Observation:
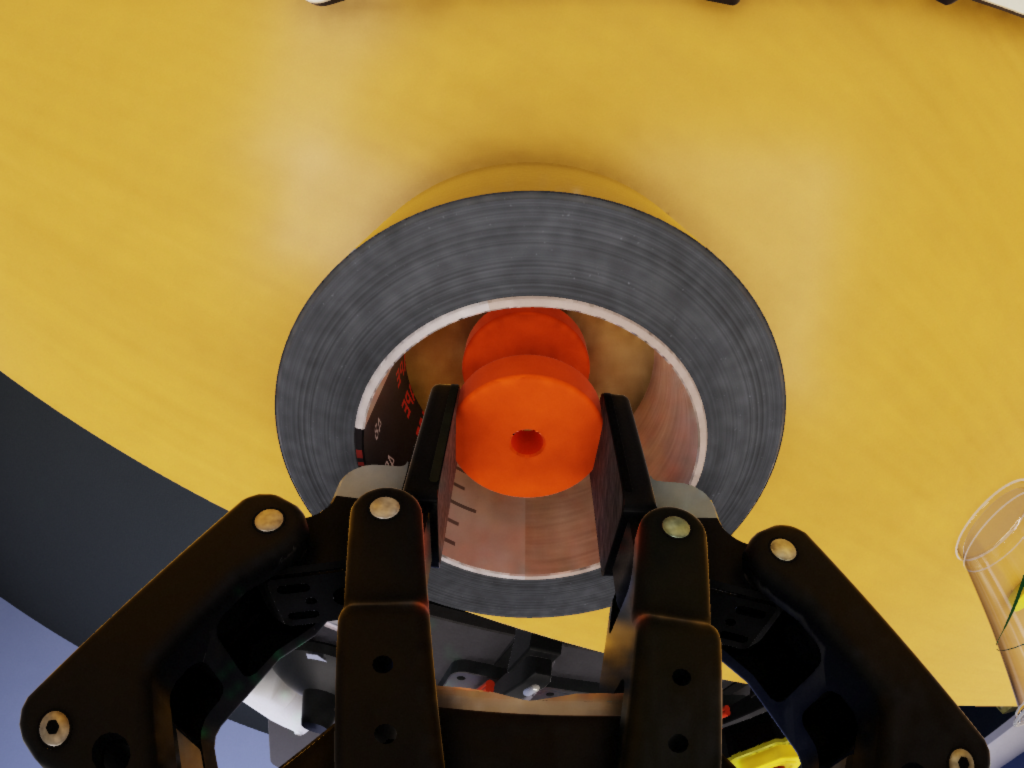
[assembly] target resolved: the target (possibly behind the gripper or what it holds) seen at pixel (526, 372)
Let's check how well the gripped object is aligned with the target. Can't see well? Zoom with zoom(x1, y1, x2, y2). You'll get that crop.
zoom(390, 290, 630, 530)
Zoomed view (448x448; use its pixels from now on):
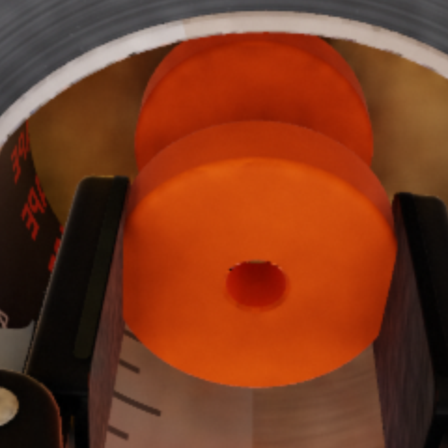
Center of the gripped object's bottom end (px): [256, 238]
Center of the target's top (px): [253, 153]
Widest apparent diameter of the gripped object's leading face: 275 px
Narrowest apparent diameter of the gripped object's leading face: 222 px
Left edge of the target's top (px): [133, 154]
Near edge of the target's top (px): [253, 41]
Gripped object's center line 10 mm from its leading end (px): [256, 286]
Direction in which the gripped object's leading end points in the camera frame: [0.03, -0.54, 0.84]
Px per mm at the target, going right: 6.7
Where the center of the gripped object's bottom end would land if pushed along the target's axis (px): [256, 154]
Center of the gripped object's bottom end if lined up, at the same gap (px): [253, 237]
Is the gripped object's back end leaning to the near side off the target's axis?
No
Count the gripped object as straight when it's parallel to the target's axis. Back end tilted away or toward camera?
away
